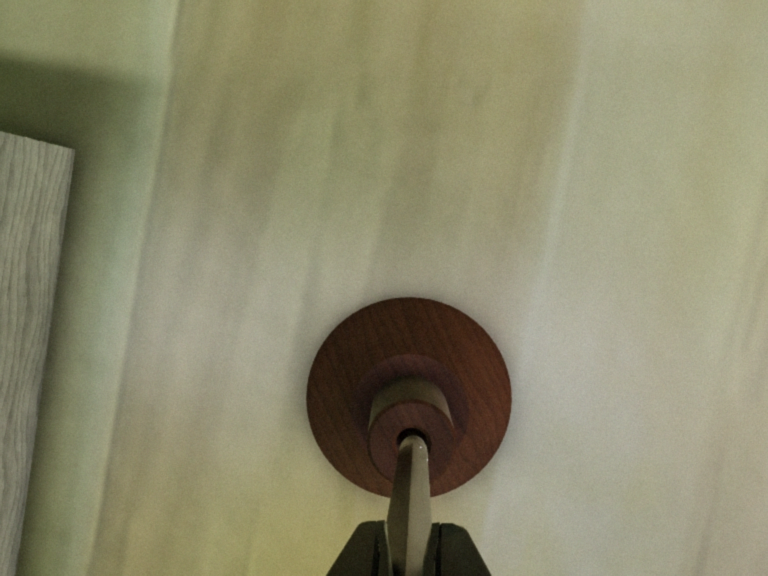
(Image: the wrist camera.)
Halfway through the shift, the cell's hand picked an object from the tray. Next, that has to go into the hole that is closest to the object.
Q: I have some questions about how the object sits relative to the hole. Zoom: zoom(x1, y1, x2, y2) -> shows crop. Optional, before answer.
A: zoom(340, 380, 470, 510)
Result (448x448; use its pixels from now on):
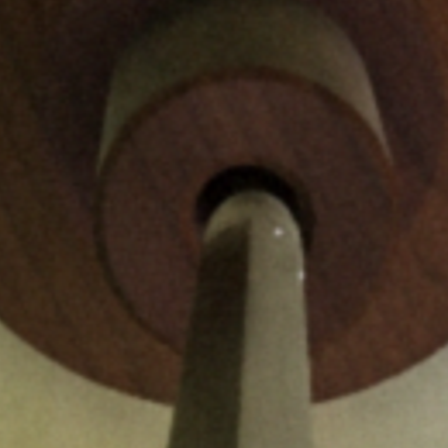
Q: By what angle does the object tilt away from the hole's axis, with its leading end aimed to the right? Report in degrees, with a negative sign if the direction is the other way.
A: 1
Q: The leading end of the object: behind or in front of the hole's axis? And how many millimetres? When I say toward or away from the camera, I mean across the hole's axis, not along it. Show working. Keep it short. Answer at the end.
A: Leading end at (252, 231), hole at (247, 221)
Gap along the axis ≈ 12.7 mm
Pushed straight in, it lands at (249, 188)
Its miss has a component of 32.5 px toward the viewer
Scale that way ≈ 11.77 px/mm
Offset = 32.5 / 11.77 = 2.8 mm
Answer: in front, 2.8 mm
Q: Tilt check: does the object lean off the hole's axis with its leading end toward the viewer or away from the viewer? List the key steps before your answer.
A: If it were straight, the object would be seen about 16° from end-on
It's seen about 8° from end-on
Its tail end leans 16 - 8 = 8° toward the viewer, so its leading end points away from the viewer
Answer: away
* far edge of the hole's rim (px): (251, 282)
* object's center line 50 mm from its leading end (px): (246, 355)
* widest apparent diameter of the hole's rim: 123 px
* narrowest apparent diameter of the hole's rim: 120 px
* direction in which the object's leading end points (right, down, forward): [0.04, 0.06, 1.00]
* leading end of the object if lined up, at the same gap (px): (250, 266)
